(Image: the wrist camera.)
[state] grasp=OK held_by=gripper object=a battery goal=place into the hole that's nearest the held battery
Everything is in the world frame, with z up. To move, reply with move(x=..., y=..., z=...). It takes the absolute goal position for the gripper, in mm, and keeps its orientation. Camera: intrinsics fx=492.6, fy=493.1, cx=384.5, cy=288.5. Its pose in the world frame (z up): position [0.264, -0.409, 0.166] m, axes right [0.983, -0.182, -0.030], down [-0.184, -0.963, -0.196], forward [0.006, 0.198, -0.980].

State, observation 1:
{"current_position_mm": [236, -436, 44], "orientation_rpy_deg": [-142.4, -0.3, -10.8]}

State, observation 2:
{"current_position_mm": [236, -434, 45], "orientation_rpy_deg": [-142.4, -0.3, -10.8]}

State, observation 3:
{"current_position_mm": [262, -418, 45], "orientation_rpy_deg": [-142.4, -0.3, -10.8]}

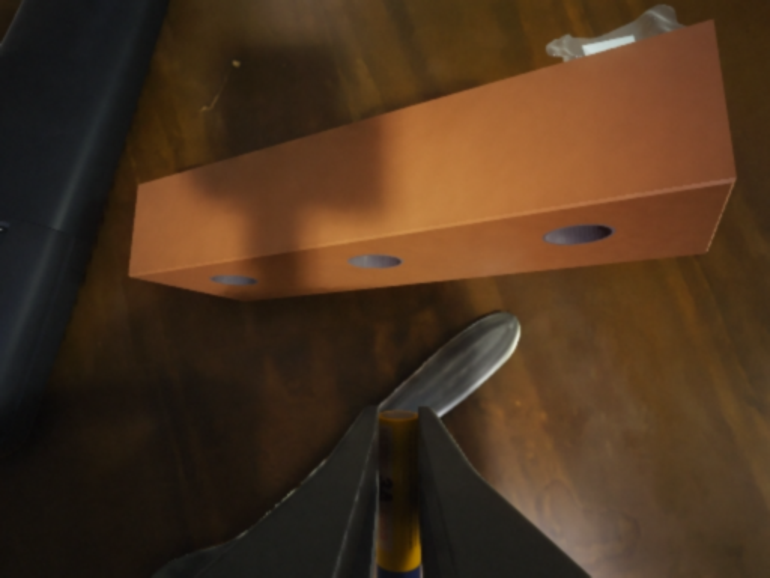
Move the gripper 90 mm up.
move(x=262, y=-418, z=135)

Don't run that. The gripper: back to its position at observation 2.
move(x=236, y=-434, z=45)
